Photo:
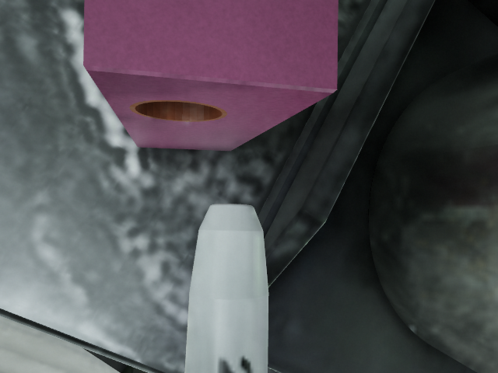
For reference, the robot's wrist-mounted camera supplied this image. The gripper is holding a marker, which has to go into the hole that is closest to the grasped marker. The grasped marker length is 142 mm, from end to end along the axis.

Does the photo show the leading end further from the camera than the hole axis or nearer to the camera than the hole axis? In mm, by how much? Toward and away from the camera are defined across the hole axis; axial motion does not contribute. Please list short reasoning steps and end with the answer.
Leading end at (231, 204), hole at (179, 112)
Gap along the axis ≈ 23.3 mm
Pushed straight in, it lands at (233, 110)
Its miss has a component of 4.3 px nearer to the camera
Scale that way ≈ 0.92 px/mm
Offset = 4.3 / 0.92 = 4.7 mm
Final answer: nearer, 4.7 mm
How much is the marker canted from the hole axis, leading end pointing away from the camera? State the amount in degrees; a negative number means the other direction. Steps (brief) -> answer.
Leading end at (231, 204)
30 mm back along its center line: (229, 331)
If it were straight, that would be at (230, 326)
The difference has a component of 5.7 px nearer to the camera
At about 1.78 px/mm, that's 5.7 / 1.78 = 3.2 mm
Its rear end leans asin(3.2 / 30) = 6° that way, so its leading end points further from the camera
Final answer: 6
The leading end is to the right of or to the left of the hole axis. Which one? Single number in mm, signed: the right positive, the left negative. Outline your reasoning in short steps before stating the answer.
Leading end at (231, 204), hole at (179, 112)
Gap along the axis ≈ 23.3 mm
Pushed straight in, it lands at (233, 110)
Its miss has a component of 53.3 px to the right
Scale that way ≈ 4.02 px/mm
Offset = 53.3 / 4.02 = 13.3 mm
Final answer: 13.3
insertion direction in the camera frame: [0.01, -1.00, 0.01]
